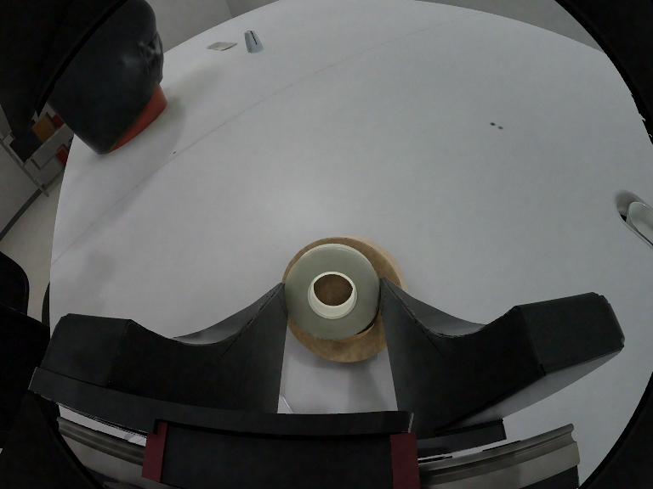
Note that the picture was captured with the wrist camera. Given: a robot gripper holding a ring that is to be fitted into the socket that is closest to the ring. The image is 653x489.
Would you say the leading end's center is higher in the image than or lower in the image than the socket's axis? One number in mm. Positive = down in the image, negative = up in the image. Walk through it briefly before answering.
Leading end at [333, 287], socket at [337, 303]
Gap along the axis ≈ 12.0 mm
Pushed straight in, it lands at [340, 283]
Its miss has a component of 20.2 px up in the image
Scale that way ≈ 1.67 px/mm
Offset = 20.2 / 1.67 = 12.1 mm
Final answer: -12.1
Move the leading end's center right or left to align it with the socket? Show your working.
Leading end at [333, 287], socket at [337, 303]
Gap along the axis ≈ 12.0 mm
Pushed straight in, it lands at [340, 283]
Its miss has a component of 2.1 px right
Scale that way ≈ 1.65 px/mm
Offset = 2.1 / 1.65 = 1.3 mm
Final answer: left
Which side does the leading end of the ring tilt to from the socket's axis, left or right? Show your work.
Leading end at [333, 287]
10 mm back along its center line: [332, 291]
If it were straight, that would be at [326, 290]
The difference has a component of 5.6 px right
At about 1.87 px/mm, that's 5.6 / 1.87 = 3.0 mm
Its tail end leans asin(3.0 / 10) = 17° that way, so its leading end points left
Final answer: left
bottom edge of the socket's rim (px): [337, 341]
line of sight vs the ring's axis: 14 degrees
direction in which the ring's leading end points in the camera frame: [0.05, -0.10, 0.99]
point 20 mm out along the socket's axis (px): [325, 312]
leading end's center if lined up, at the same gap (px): [330, 308]
